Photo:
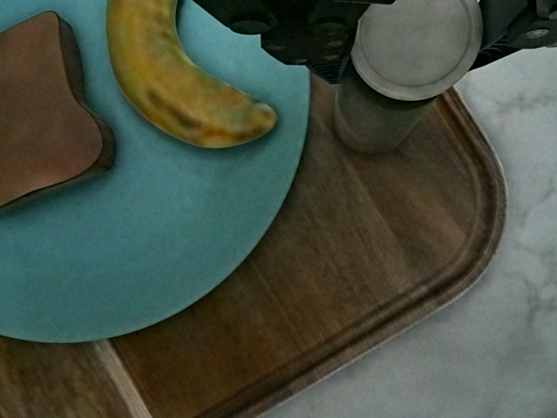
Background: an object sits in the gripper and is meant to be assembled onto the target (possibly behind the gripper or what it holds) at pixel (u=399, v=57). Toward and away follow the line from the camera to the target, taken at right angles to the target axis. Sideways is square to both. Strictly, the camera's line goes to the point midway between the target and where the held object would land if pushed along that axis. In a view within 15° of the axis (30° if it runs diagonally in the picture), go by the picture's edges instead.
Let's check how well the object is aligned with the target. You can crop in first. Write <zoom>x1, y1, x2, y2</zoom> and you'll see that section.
<zoom>280, 0, 520, 240</zoom>
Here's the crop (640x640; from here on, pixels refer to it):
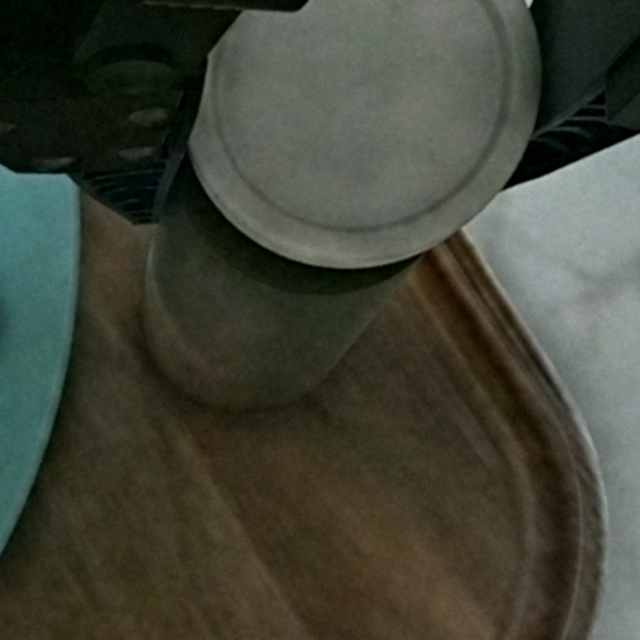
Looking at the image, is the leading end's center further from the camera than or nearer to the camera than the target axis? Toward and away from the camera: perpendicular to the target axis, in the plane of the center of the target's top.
Further
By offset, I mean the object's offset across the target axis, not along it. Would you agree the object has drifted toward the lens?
No
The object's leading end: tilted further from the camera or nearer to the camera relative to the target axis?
Further
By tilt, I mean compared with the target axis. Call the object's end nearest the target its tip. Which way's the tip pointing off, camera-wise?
Away from the camera.
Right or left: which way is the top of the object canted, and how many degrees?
Right, 2 degrees
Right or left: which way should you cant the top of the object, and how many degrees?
Left, 2 degrees
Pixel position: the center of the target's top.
(318, 154)
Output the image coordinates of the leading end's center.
(351, 97)
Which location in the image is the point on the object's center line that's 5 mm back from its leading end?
(361, 82)
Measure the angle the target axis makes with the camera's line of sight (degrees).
22
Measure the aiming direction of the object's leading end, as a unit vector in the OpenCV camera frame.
[0.07, -0.02, 1.00]
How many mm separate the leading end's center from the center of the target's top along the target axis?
13.2 mm
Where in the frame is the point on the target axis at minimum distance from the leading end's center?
(339, 114)
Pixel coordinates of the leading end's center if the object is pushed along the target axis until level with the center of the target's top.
(330, 138)
